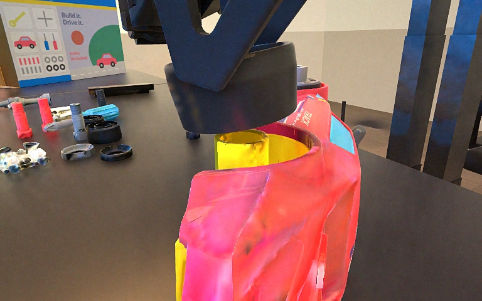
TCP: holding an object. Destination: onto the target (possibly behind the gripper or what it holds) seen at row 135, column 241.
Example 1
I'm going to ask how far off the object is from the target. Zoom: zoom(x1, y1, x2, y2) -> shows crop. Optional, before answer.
zoom(160, 20, 350, 210)
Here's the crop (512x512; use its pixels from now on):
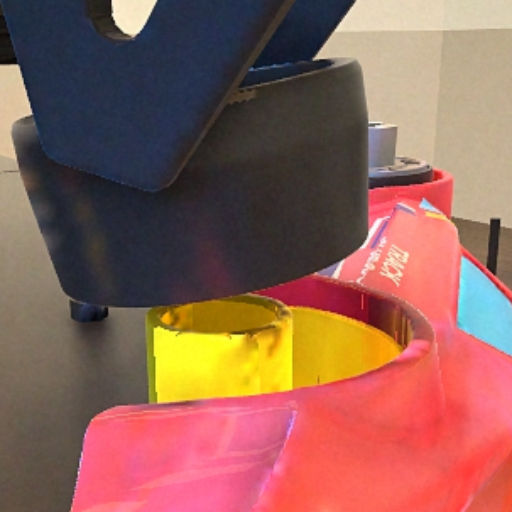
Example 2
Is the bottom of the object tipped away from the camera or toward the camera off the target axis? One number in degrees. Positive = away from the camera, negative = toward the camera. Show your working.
If it were straight, the object would be seen about 76° from end-on
It's seen about 76° from end-on
Its top leans 76 - 76 = 0°
Final answer: 0
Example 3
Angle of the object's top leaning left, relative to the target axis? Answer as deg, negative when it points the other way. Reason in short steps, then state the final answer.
Bottom at [213, 254]
10 mm back along its center line: [201, 185]
If it were straight, that would be at [212, 184]
The difference has a component of 11.1 px left
At about 7.19 px/mm, that's 11.1 / 7.19 = 1.5 mm
Its top leans asin(1.5 / 10) = 9° that way, so its bottom points right
Final answer: 9
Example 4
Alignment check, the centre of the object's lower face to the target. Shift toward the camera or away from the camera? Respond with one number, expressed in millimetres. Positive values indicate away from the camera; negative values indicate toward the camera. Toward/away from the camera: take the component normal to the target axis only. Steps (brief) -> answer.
Bottom at [213, 254], target at [218, 311]
Gap along the axis ≈ 5.9 mm
Pushed straight on, it lands at [214, 293]
Its miss has a component of 17.8 px away from the camera
Scale that way ≈ 2.08 px/mm
Offset = 17.8 / 2.08 = 8.6 mm
Final answer: -8.6
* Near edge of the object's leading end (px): [214, 301]
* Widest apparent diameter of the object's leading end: 313 px
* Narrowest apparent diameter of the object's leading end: 79 px
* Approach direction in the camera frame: [0.02, 0.94, 0.35]
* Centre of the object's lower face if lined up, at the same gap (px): [218, 269]
